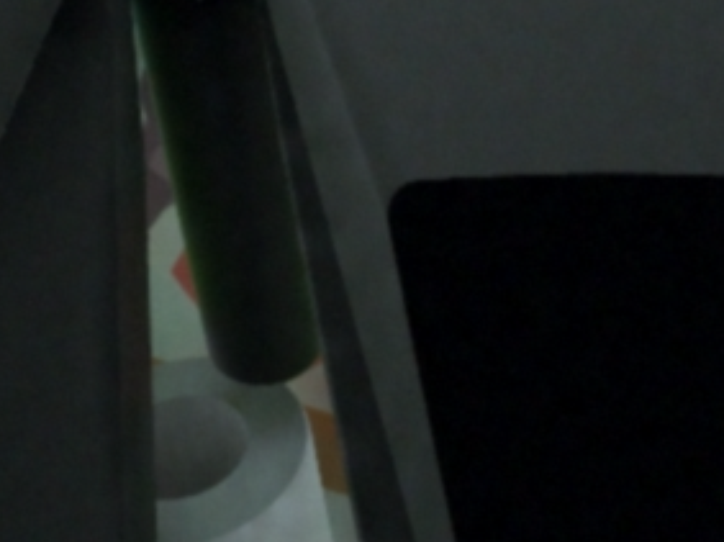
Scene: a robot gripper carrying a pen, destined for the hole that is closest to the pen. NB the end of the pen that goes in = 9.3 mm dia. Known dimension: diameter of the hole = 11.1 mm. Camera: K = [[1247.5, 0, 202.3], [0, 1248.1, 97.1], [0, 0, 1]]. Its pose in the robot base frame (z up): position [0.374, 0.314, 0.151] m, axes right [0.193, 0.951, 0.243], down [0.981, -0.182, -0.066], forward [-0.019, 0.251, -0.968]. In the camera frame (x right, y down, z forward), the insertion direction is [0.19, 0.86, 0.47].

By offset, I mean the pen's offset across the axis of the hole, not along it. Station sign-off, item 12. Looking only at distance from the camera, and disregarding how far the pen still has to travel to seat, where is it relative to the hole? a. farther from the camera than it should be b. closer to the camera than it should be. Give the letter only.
a
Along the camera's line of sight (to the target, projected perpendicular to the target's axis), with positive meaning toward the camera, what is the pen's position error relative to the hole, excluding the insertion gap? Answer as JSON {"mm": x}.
{"mm": -3.0}
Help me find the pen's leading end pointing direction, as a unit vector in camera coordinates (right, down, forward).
[0.16, 0.81, 0.56]
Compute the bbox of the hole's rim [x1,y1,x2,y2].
[109, 395, 248, 500]
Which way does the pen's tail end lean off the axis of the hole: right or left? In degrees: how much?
1° right
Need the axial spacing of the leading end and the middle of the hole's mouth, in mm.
5.0
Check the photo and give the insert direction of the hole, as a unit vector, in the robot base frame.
[0.87, 0.14, -0.47]
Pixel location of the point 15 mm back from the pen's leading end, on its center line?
(240, 201)
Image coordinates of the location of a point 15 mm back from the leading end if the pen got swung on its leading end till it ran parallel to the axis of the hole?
(234, 190)
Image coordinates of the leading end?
(267, 347)
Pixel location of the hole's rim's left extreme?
(109, 462)
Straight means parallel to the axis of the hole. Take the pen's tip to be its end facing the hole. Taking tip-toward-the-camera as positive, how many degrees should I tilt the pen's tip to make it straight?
6 degrees
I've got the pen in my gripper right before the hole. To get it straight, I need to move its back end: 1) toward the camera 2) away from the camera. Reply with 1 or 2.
2
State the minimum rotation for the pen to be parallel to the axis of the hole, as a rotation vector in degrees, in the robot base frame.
[1, -6, -1]
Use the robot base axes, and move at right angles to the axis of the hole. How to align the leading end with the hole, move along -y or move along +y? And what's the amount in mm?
8.9 mm -y
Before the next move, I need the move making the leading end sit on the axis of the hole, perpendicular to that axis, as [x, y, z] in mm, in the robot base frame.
[1.8, -8.9, 0.7]
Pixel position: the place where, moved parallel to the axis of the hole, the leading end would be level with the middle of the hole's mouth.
(276, 394)
